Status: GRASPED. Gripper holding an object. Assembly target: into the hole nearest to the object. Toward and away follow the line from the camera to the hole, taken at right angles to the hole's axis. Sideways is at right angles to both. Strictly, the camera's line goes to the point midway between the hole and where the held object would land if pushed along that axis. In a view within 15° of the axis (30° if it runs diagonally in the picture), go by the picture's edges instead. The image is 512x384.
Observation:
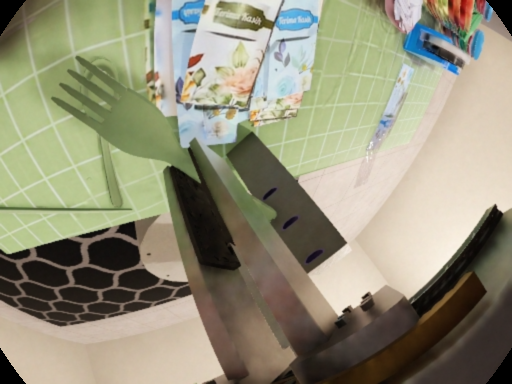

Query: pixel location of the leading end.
(272, 219)
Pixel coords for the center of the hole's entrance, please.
(290, 222)
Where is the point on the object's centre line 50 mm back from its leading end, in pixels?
(234, 194)
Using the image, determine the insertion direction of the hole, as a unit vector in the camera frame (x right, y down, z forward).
[0.48, 0.35, 0.80]
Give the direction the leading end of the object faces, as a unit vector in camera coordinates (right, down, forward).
[0.51, 0.39, 0.77]
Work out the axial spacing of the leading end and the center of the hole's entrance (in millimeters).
15.8 mm
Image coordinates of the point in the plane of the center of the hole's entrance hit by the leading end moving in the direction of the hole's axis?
(279, 223)
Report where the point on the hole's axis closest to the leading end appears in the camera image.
(282, 217)
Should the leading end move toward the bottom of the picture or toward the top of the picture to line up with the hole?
Up
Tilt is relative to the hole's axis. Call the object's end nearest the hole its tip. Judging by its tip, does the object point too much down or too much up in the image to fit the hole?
down
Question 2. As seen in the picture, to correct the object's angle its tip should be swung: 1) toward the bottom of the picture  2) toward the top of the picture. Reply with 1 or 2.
2
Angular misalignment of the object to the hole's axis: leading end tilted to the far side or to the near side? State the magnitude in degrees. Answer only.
Near side, 3 deg
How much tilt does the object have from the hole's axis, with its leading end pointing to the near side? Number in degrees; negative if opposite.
+3
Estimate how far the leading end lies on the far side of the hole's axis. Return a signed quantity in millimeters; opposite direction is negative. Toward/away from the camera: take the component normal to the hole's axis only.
+7.3
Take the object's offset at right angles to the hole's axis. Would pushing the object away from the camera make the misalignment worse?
Yes
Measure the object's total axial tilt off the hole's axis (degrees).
3 deg
